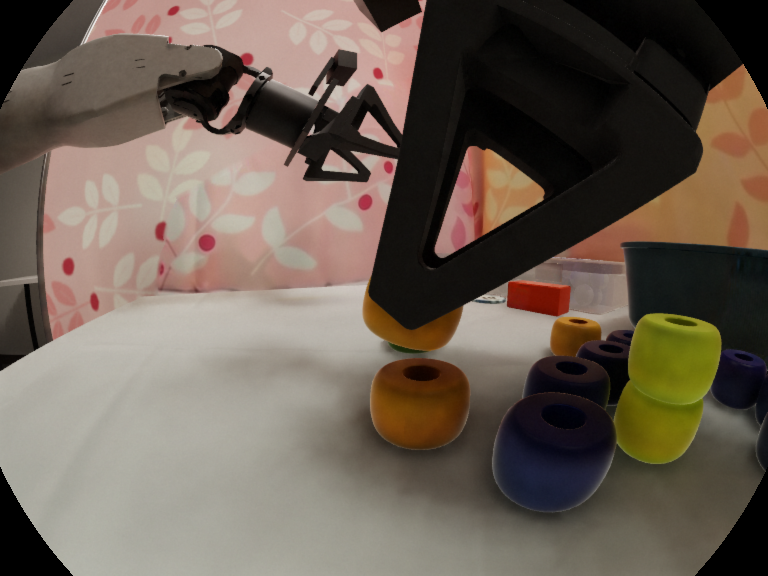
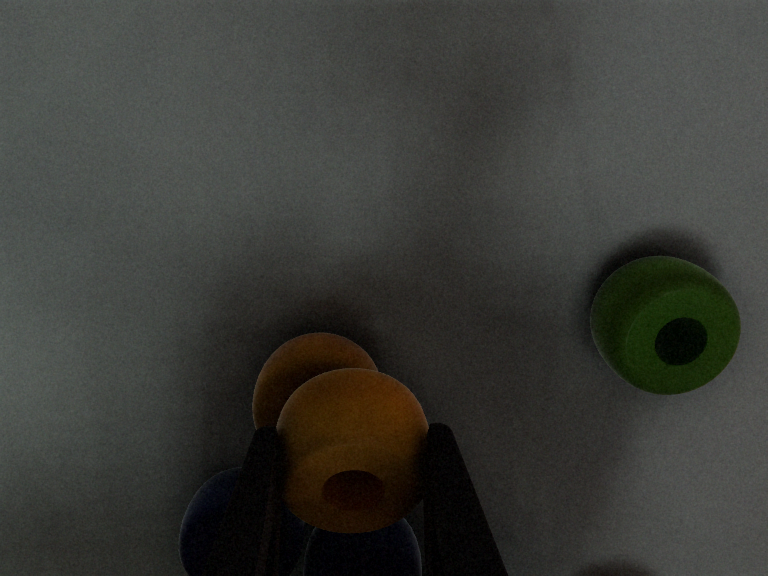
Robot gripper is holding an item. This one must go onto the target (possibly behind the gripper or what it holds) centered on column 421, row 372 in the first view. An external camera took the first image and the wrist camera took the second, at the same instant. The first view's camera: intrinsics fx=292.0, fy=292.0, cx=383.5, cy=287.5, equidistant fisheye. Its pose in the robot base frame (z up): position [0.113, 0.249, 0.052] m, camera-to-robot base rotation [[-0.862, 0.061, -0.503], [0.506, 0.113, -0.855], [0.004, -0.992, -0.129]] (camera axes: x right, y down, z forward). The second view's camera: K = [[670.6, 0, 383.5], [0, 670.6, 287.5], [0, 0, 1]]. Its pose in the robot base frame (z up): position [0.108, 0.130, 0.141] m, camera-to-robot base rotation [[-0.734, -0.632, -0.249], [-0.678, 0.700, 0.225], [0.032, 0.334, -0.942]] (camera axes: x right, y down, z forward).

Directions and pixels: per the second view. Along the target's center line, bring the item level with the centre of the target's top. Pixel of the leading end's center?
(352, 392)
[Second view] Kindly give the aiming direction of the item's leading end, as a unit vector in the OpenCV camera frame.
[-0.05, -0.56, 0.82]
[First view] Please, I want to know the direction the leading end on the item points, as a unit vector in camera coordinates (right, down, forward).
[-0.25, 0.95, 0.18]
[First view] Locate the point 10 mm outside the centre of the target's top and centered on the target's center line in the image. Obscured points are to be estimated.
(423, 338)
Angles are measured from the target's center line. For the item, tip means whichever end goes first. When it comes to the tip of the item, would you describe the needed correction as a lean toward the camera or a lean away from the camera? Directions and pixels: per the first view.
Toward
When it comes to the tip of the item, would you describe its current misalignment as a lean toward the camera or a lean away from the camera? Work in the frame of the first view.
Away
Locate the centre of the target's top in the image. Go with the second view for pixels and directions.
(316, 422)
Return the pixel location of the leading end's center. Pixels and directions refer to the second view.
(352, 413)
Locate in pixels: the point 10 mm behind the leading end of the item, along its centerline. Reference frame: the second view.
(352, 453)
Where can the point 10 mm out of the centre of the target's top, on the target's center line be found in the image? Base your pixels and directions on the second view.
(313, 449)
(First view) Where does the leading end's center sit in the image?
(404, 333)
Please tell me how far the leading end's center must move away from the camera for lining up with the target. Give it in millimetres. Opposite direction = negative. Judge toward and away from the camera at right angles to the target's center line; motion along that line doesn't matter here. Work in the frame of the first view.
-8.7
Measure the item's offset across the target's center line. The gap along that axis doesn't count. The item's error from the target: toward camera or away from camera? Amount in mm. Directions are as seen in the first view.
Away from camera, 8.7 mm.
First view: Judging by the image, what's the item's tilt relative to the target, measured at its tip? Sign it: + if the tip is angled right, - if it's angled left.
-15°
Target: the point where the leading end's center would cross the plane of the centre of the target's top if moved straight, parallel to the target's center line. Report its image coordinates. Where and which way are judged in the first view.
(403, 360)
